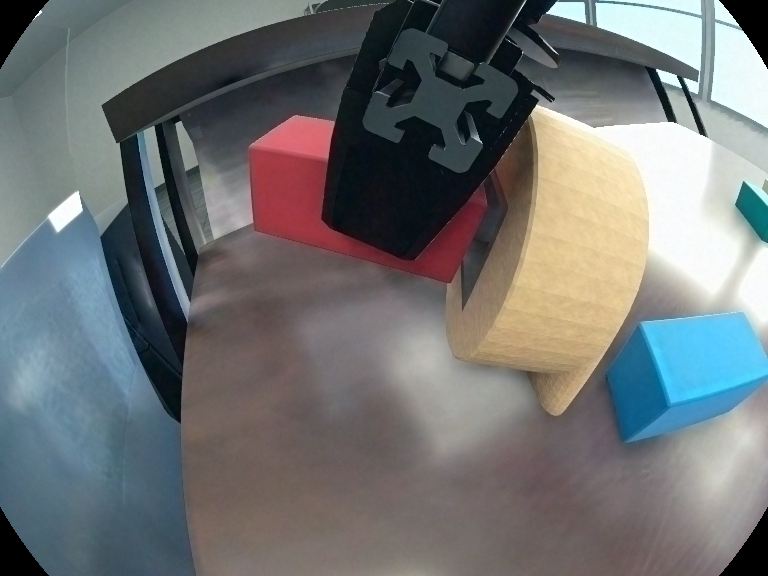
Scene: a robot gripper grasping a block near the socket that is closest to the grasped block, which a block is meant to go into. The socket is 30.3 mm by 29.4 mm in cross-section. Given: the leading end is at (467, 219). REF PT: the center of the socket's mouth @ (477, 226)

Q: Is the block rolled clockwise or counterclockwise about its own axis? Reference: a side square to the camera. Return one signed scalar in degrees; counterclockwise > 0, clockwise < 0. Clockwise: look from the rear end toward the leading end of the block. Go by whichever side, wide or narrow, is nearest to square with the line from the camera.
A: -30
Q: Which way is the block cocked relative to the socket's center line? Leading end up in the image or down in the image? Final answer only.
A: Down
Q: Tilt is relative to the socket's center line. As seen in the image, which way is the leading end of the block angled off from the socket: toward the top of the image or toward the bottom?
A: bottom
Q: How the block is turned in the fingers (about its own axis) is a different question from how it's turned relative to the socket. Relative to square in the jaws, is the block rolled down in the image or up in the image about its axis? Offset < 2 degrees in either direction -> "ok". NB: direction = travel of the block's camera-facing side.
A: ok
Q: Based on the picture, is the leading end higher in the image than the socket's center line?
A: Yes
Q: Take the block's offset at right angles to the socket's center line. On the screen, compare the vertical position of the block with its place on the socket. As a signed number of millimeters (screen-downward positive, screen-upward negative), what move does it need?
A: +1.3 mm
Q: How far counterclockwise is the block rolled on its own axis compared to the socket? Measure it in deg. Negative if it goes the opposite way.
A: -1
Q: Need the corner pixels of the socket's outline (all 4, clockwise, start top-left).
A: (486, 161), (502, 211), (464, 298), (461, 236)
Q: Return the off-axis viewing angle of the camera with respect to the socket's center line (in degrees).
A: 77
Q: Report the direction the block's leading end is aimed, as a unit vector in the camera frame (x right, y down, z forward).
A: [0.96, 0.27, 0.02]
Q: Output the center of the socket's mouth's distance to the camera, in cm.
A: 8.9 cm
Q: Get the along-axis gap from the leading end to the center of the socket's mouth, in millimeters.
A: 2.9
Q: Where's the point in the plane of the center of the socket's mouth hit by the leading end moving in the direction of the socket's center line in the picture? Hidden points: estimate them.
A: (477, 222)
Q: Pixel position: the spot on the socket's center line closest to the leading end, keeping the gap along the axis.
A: (468, 224)
